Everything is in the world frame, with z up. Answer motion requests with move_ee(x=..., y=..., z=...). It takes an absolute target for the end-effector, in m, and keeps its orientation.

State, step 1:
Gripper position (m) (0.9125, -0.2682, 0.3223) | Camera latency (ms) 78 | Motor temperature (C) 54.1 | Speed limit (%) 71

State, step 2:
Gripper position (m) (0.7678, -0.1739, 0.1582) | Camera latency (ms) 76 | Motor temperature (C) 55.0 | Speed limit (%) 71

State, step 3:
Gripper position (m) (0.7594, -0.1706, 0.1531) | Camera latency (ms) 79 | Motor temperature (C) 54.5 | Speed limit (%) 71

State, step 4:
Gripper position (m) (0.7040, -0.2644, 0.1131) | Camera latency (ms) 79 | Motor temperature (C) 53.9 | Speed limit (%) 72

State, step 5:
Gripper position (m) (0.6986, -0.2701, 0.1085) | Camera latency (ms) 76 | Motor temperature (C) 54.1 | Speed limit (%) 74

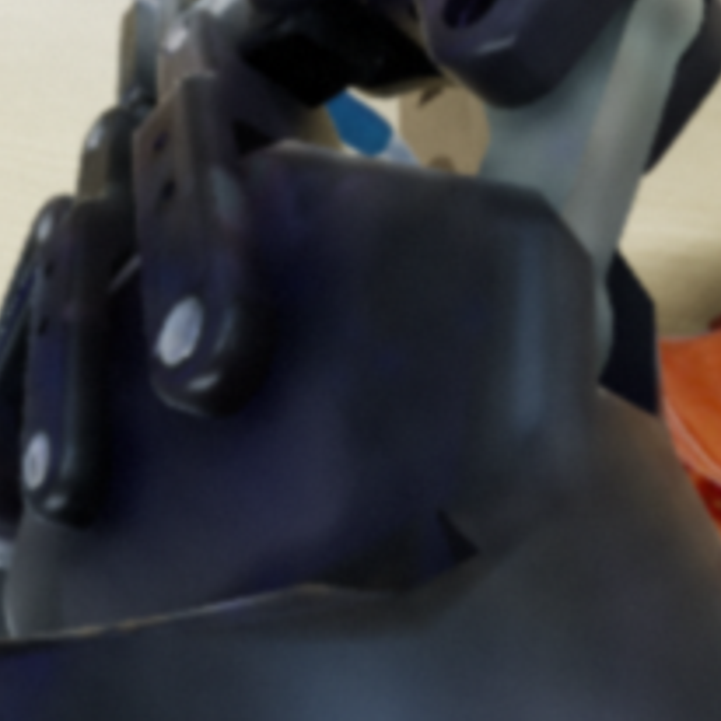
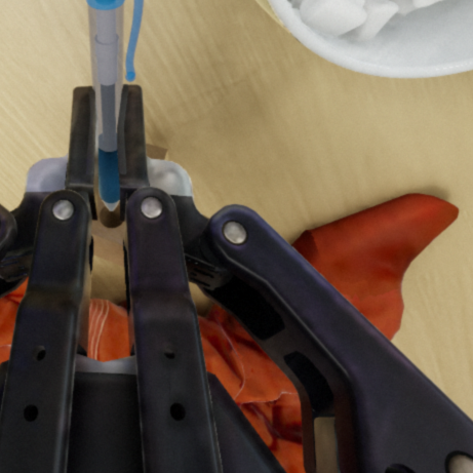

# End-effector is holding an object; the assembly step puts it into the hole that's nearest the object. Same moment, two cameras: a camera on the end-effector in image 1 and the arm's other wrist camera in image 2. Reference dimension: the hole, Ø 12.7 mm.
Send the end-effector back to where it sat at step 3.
move_ee(x=0.7594, y=-0.1706, z=0.1531)
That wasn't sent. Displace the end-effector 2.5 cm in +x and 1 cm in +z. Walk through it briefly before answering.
Now at (0.6986, -0.2701, 0.1085)
Move by (0.0250, 0.0000, 0.0100)
x: 0.6986 + 0.0250 = 0.7236
y: -0.2701 + 0.0000 = -0.2701
z: 0.1085 + 0.0100 = 0.1185
Final answer: move_ee(x=0.7236, y=-0.2701, z=0.1185)
